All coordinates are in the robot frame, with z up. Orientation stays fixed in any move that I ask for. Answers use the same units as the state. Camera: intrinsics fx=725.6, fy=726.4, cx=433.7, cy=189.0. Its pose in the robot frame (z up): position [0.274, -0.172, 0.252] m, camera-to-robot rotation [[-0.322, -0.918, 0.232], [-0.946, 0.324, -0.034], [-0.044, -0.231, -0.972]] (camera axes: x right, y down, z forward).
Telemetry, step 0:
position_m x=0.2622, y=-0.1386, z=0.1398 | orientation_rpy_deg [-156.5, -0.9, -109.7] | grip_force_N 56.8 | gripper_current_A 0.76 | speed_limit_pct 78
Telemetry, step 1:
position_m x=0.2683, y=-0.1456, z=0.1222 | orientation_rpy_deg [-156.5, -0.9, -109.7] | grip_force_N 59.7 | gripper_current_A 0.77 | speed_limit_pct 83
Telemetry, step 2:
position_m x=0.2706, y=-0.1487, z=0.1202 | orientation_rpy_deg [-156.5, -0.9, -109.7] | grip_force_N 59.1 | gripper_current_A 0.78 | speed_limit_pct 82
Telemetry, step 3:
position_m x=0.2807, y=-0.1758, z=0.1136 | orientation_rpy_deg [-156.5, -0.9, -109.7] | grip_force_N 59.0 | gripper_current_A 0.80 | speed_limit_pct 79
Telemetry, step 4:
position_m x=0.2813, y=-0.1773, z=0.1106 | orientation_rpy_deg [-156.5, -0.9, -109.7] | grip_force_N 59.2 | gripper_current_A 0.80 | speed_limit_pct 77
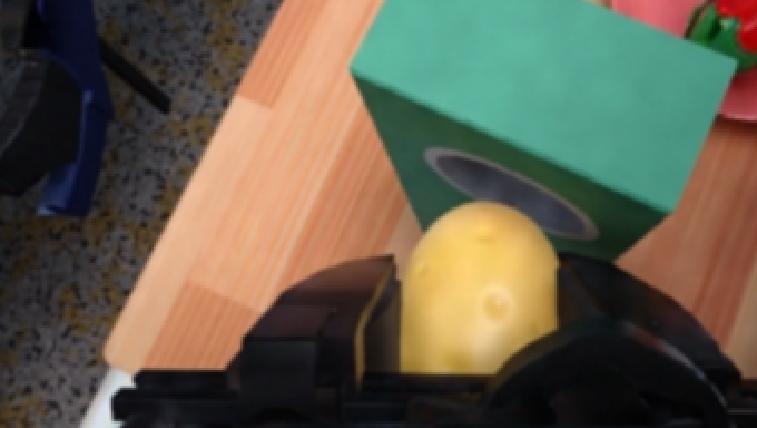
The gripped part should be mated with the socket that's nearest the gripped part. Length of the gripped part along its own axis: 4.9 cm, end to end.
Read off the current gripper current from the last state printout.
0.80 A
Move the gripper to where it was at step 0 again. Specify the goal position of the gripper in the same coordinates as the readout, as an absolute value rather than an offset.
x=0.2622, y=-0.1386, z=0.1398
